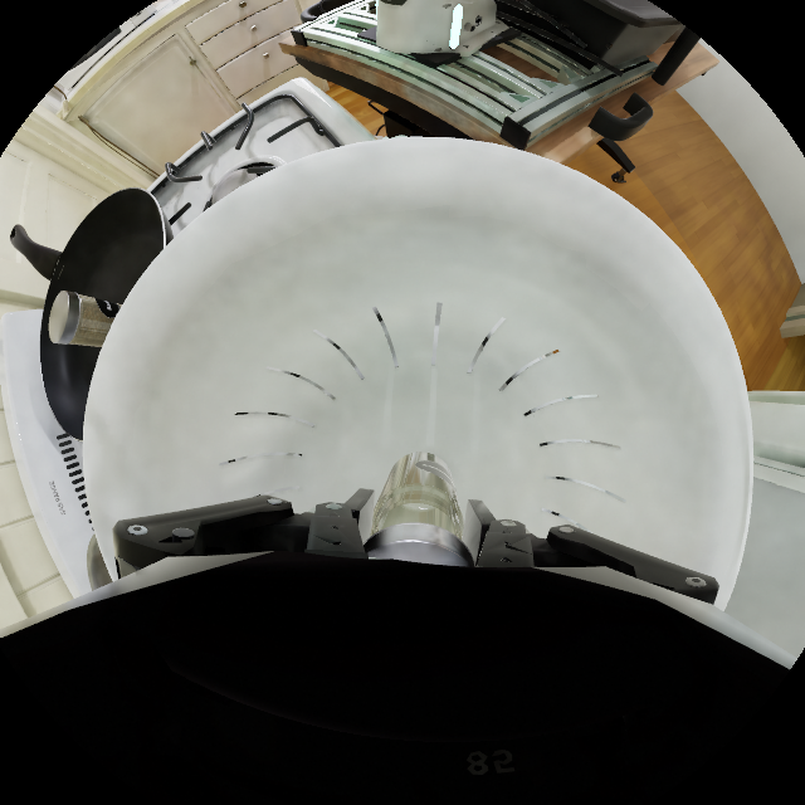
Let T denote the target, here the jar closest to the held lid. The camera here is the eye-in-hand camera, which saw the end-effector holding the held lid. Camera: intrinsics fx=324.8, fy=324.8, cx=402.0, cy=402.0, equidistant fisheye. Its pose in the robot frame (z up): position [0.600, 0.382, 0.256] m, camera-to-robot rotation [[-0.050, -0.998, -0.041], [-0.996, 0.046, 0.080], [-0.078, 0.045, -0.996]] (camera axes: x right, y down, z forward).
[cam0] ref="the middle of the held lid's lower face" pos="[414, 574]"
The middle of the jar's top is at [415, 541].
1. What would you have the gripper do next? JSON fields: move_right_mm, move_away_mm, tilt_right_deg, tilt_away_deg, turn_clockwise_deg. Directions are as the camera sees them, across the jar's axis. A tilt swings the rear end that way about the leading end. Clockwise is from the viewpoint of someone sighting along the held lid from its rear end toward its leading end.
{"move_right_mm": -0.5, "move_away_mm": -4.4, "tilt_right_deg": -1, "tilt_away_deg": -1, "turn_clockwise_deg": 0}
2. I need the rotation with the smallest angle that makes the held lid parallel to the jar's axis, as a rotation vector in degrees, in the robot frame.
[-1, 1, 0]
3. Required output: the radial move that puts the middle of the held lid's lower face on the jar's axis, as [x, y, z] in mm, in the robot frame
[4.5, 0.0, 0.0]
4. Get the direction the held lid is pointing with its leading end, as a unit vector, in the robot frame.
[0.01, 0.01, -1.00]
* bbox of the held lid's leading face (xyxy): [354, 521, 474, 618]
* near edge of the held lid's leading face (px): [418, 521]
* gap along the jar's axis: 19.1 mm
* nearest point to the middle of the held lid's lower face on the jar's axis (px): [413, 564]
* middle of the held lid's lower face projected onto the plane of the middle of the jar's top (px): [416, 550]
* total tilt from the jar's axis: 1°
